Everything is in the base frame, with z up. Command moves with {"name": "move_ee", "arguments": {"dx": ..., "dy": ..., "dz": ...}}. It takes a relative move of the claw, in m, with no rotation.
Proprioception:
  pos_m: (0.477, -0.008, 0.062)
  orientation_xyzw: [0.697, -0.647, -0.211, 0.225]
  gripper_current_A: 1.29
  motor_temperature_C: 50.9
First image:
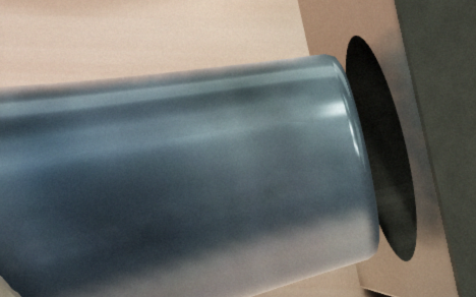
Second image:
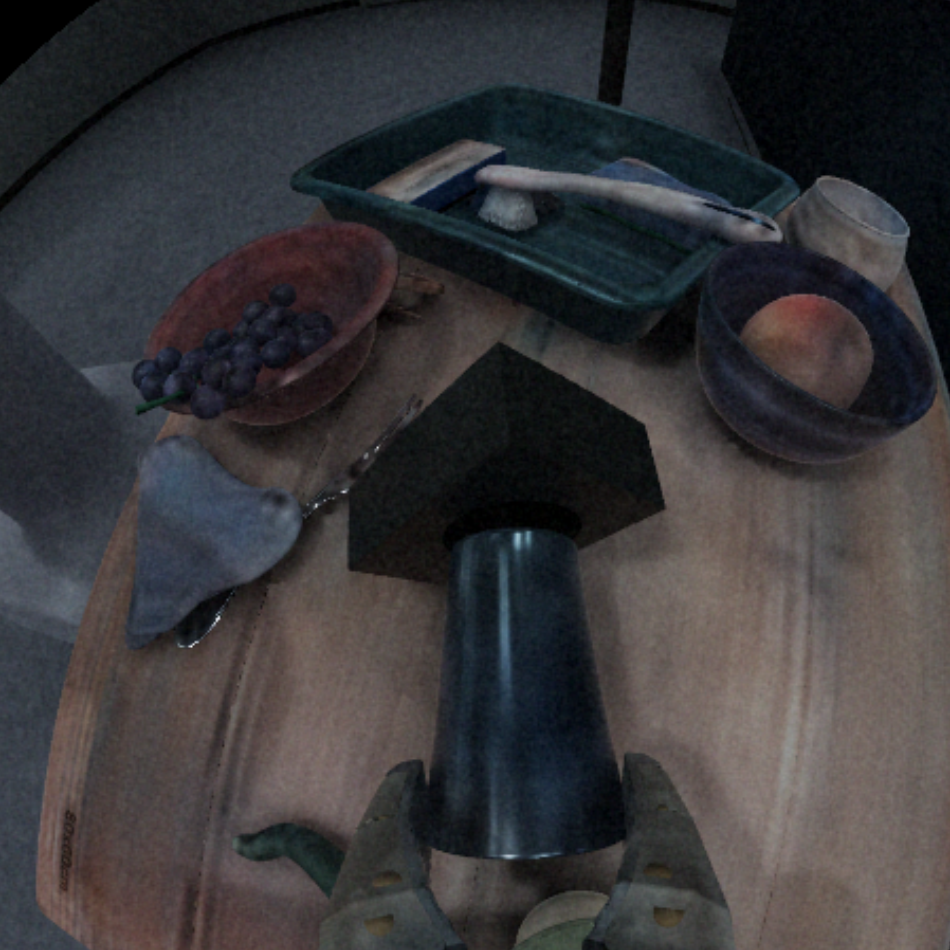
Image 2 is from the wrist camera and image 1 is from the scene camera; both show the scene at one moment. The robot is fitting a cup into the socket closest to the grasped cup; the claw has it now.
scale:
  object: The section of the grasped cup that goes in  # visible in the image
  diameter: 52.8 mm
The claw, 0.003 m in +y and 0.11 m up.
{"name": "move_ee", "arguments": {"dx": 0.000, "dy": 0.003, "dz": 0.110}}

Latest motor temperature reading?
50.9 C
